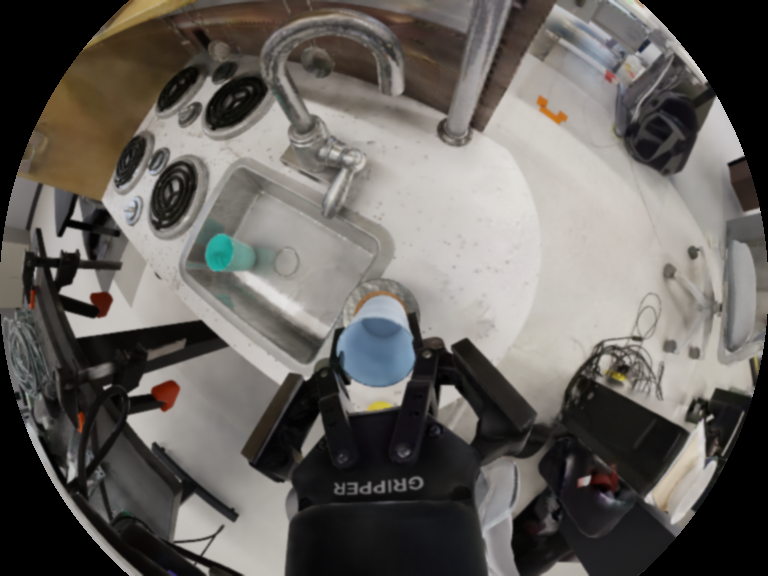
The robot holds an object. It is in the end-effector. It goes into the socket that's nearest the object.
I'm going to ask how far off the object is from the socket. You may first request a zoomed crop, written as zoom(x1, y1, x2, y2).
zoom(320, 270, 440, 390)
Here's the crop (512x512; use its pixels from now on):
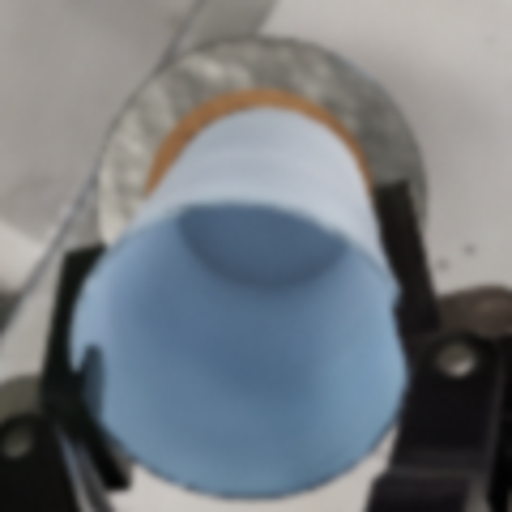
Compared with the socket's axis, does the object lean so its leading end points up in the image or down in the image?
up
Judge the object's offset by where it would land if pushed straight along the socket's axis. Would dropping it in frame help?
Yes
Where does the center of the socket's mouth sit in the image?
[259, 203]
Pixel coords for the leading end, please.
[267, 200]
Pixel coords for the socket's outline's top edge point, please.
[259, 106]
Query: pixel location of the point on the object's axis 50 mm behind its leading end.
[249, 310]
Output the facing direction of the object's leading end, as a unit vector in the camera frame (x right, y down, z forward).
[0.05, -0.23, 0.97]
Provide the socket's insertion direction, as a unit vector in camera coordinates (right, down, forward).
[0.05, 0.02, 1.00]
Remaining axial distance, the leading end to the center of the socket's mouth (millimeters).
Unclear when looking along the axis: probably 5 to 30 mm. A look from the side would settle it.
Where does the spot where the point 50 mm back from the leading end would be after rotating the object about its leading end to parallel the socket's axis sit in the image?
[247, 231]
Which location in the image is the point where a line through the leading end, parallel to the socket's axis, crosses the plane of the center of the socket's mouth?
[272, 192]
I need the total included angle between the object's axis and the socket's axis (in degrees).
14 deg
